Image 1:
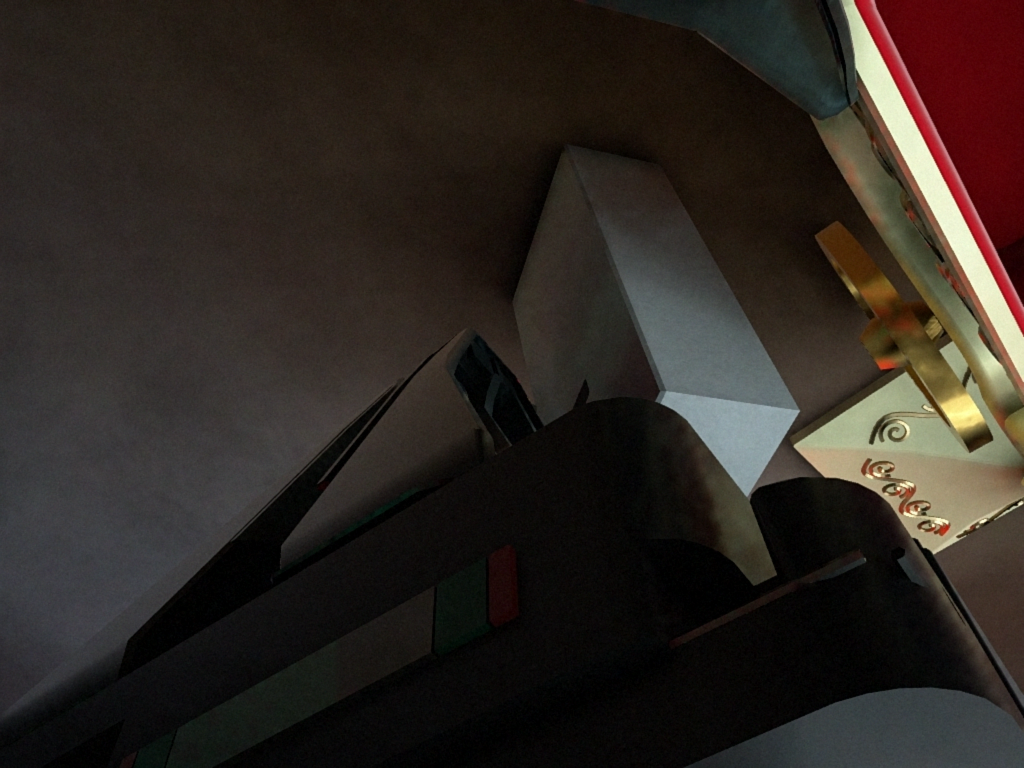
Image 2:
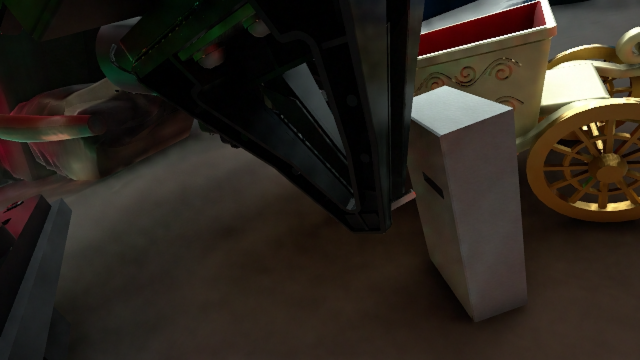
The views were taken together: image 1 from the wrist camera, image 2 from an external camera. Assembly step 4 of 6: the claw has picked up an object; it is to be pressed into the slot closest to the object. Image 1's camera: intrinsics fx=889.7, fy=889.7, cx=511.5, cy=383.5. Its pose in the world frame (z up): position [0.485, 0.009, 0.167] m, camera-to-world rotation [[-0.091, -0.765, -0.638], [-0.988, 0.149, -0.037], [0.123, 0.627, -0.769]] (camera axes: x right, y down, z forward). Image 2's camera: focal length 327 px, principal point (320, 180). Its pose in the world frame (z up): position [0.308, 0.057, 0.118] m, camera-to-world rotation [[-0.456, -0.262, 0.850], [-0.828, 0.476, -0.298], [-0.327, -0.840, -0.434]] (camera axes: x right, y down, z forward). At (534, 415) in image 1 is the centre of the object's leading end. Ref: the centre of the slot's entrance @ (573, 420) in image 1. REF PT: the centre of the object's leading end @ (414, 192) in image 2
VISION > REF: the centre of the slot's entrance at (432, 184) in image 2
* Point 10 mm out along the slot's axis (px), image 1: (516, 413)
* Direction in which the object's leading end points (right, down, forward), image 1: [0.94, 0.33, 0.11]
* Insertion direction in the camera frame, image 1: [0.96, 0.14, 0.26]
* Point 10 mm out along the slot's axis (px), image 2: (404, 194)
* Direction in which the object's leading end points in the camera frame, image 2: [0.84, -0.51, -0.19]
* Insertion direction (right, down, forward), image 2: [0.94, -0.35, -0.03]
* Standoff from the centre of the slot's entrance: 6.8 mm
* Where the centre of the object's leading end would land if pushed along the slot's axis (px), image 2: (433, 185)
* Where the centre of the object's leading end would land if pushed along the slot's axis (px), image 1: (572, 420)

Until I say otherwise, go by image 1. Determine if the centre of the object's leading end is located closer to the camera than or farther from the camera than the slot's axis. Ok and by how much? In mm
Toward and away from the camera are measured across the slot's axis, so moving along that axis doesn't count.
0.3 mm farther

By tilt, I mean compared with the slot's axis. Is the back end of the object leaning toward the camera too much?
No

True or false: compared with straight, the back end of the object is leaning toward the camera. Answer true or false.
false

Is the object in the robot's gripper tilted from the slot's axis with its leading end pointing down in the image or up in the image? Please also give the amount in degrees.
11.3° down

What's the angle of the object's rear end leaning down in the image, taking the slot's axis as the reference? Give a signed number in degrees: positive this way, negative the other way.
-11.3

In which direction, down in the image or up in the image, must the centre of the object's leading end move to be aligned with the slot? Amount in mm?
0.0 mm

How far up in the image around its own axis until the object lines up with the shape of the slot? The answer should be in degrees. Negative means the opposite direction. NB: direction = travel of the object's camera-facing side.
-8.6

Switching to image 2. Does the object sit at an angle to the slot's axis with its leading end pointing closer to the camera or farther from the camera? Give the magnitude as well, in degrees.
10.6° closer

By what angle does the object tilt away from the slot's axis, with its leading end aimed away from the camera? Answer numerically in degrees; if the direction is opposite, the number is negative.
-10.6
